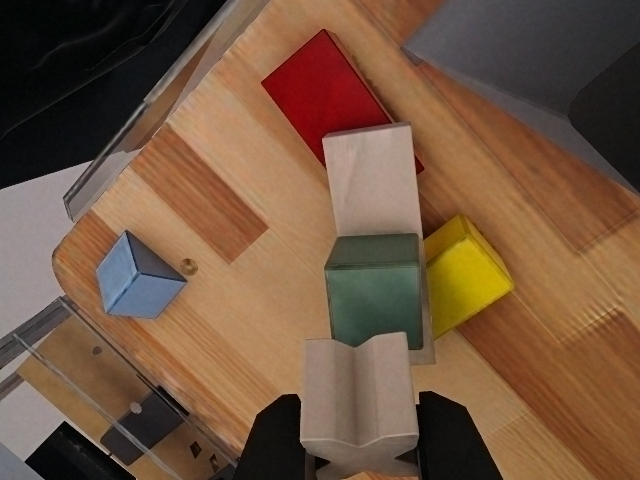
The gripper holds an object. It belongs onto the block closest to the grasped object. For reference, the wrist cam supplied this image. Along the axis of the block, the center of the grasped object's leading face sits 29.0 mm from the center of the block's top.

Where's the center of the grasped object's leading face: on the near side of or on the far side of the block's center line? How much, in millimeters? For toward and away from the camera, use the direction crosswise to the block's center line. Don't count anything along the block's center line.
0.3 mm to the far side

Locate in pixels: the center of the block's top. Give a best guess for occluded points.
(374, 309)

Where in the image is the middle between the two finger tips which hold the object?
(362, 421)

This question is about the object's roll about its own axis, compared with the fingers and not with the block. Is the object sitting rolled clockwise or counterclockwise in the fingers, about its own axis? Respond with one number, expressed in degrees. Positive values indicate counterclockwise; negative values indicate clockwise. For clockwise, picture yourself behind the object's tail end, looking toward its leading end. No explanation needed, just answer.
0

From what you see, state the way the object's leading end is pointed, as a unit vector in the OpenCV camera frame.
[0.01, -0.72, 0.69]

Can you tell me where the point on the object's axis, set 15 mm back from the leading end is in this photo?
(361, 418)

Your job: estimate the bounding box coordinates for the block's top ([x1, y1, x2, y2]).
[322, 262, 424, 352]

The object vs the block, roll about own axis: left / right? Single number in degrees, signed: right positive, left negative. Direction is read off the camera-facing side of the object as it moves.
0

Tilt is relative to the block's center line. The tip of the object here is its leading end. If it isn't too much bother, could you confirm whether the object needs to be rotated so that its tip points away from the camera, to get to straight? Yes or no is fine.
Yes

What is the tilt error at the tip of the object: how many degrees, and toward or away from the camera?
27° toward the camera

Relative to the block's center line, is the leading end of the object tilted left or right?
Left

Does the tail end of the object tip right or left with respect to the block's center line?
Right

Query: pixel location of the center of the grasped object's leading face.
(358, 361)

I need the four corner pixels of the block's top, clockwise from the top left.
(322, 265), (420, 262), (424, 352), (332, 352)
